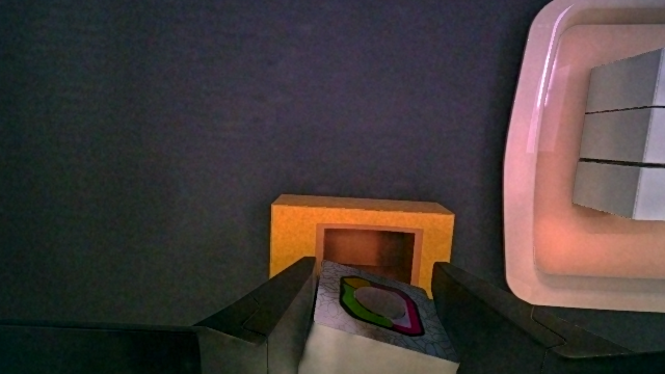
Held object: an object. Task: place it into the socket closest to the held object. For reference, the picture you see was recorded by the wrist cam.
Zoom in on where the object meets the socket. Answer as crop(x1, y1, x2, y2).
crop(270, 154, 490, 374)
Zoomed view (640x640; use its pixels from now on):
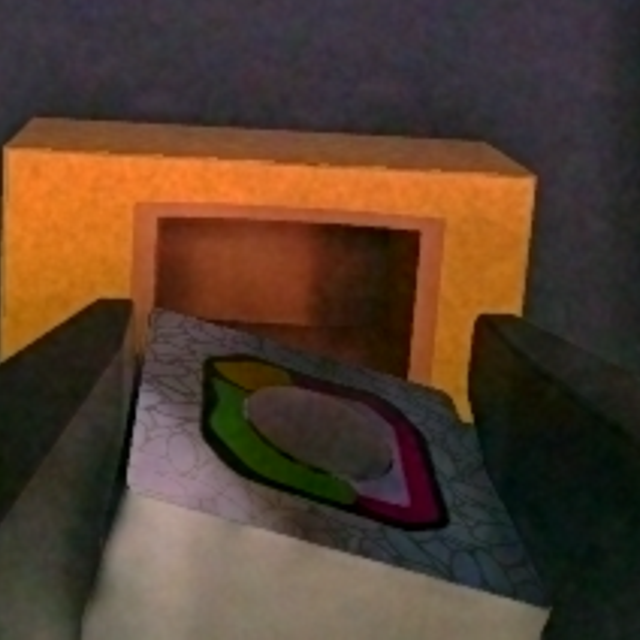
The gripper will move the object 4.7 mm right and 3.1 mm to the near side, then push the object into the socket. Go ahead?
Not yet. Tilt the object's rear end 3° to the near side, pivoting on its leading end. Turn it 14° counterclockwise, as seen from its rear end. Then make that move, and push it straight in.
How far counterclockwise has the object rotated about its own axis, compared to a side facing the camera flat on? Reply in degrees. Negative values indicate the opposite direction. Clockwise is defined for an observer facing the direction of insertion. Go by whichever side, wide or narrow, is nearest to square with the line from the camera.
-24
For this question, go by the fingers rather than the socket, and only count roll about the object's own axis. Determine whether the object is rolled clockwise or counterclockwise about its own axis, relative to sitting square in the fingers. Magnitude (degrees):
Clockwise, 15°
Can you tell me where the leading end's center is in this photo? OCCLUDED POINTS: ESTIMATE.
x=274, y=425
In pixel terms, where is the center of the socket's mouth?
x=283, y=299
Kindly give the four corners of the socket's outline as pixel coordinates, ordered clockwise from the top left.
x=157, y=213, x=421, y=228, x=407, y=383, x=149, y=368
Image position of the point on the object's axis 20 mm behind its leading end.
x=286, y=528
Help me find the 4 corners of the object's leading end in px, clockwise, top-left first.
x=151, y=305, x=449, y=392, x=392, y=541, x=103, y=458
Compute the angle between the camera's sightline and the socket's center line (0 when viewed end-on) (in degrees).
21°
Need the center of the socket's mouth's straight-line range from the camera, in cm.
15.6 cm
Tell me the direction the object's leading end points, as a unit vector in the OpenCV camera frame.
[0.03, -0.19, 0.98]
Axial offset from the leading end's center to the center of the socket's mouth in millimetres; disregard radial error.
33.6 mm
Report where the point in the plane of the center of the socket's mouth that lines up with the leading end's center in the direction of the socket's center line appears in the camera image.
x=258, y=323
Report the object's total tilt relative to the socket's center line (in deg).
3°
